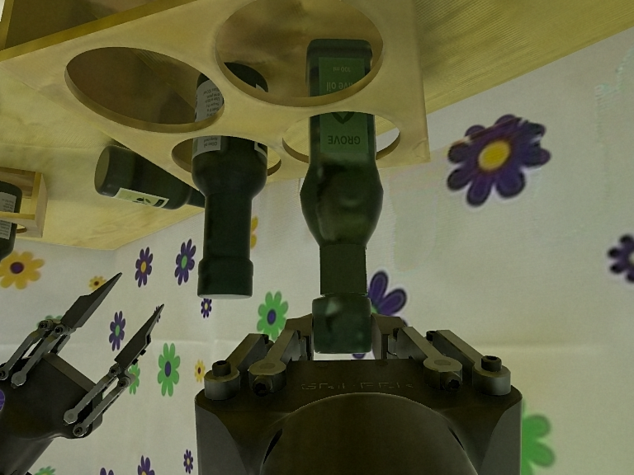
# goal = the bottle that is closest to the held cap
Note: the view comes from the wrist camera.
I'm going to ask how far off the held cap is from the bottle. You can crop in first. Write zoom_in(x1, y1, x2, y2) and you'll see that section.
zoom_in(270, 270, 370, 370)
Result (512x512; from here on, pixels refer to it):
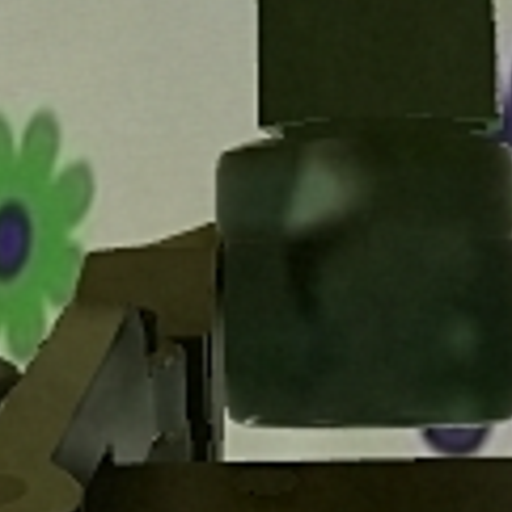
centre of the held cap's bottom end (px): (365,142)
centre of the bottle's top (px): (382,129)
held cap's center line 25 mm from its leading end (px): (372,385)
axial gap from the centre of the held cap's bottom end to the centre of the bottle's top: 1.2 mm
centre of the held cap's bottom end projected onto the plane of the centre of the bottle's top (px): (365,131)
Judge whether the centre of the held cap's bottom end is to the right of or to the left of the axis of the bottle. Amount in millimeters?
left, 1.8 mm
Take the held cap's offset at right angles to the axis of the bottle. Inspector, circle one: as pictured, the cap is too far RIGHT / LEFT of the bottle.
Left
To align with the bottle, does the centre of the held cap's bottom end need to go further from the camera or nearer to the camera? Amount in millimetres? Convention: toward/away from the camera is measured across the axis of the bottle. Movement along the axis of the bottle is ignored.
Hard to tell from this view: somewhere between 15.0 mm nearer and 3.0 mm further. I'd look again from closer, or from another side.
